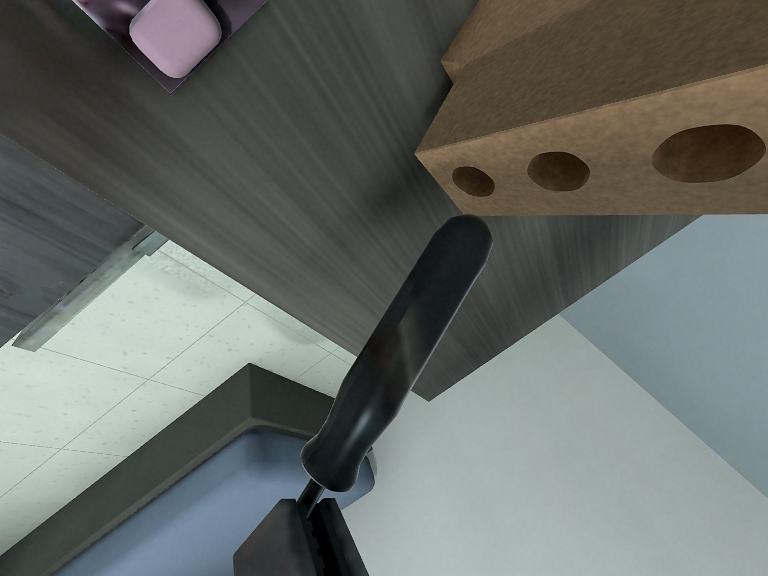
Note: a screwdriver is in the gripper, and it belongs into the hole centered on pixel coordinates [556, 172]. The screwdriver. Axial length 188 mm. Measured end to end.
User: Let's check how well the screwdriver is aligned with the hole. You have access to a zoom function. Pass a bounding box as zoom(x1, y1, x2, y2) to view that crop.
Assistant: zoom(250, 30, 700, 480)
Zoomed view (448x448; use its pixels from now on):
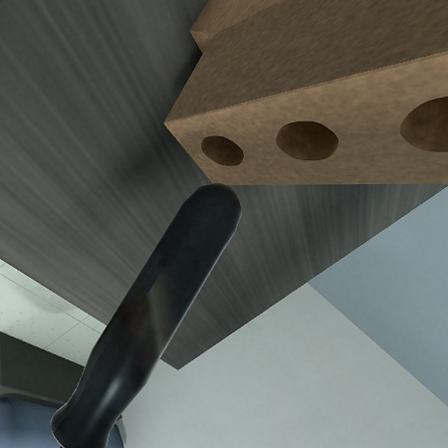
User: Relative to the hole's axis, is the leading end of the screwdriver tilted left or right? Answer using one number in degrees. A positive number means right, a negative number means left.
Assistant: 4
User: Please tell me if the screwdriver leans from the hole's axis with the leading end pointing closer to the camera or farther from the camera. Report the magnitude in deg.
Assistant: closer, 1°
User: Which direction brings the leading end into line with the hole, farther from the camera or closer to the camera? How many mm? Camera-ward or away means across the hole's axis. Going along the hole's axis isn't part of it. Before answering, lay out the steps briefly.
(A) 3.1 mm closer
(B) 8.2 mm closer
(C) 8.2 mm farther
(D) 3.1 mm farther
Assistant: Leading end at (225, 189), hole at (305, 142)
Gap along the axis ≈ 31.6 mm
Pushed straight in, it lands at (265, 111)
Its miss has a component of 17.8 px closer to the camera
Scale that way ≈ 2.16 px/mm
Offset = 17.8 / 2.16 = 8.2 mm
Final answer: C
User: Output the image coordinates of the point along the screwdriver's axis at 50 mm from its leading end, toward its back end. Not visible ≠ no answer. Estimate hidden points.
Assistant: (144, 324)
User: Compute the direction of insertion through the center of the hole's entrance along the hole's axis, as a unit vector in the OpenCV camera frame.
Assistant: [0.47, -0.87, 0.15]
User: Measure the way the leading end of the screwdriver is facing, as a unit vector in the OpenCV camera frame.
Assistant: [0.53, -0.84, 0.11]
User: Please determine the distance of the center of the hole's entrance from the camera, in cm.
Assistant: 12.7 cm
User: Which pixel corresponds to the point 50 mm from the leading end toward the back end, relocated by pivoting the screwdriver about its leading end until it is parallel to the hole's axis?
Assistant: (153, 330)
